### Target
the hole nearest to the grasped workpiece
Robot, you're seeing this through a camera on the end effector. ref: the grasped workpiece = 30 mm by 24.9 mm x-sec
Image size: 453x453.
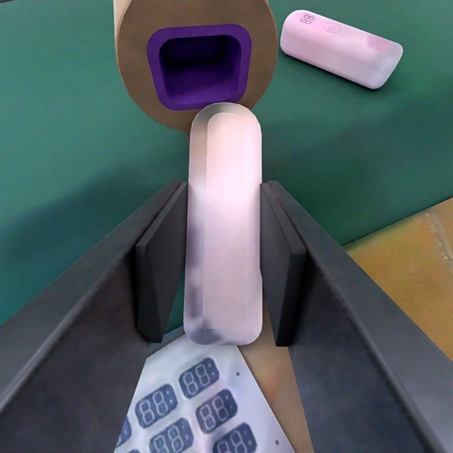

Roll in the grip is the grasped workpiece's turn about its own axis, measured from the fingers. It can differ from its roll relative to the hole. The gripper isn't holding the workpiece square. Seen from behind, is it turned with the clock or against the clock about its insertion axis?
It's turned with the clock.
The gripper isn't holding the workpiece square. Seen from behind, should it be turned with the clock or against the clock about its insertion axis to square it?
It should be turned against the clock.
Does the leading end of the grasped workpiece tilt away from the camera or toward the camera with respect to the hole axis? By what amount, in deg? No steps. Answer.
toward, 12°
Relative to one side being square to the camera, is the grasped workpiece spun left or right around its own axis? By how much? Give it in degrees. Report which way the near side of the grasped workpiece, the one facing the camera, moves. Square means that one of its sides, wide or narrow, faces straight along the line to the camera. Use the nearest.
right, 2°
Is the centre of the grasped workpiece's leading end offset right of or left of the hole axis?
right
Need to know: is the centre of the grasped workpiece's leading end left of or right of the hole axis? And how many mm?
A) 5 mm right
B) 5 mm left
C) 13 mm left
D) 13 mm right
A
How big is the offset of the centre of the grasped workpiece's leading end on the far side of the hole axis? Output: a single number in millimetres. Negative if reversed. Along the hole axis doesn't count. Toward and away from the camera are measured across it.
18
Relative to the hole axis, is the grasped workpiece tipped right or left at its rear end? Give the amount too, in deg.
left, 15°
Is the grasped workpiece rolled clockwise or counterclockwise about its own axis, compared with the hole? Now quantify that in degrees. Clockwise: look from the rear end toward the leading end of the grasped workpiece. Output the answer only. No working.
counterclockwise, 2°
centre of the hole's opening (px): (202, 73)
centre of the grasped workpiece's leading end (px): (225, 114)
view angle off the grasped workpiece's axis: 57°
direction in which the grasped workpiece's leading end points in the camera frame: [0.02, -0.99, 0.12]
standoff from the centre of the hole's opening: 5 mm
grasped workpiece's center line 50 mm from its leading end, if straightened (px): (252, 211)
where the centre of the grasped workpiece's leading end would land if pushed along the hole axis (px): (223, 106)
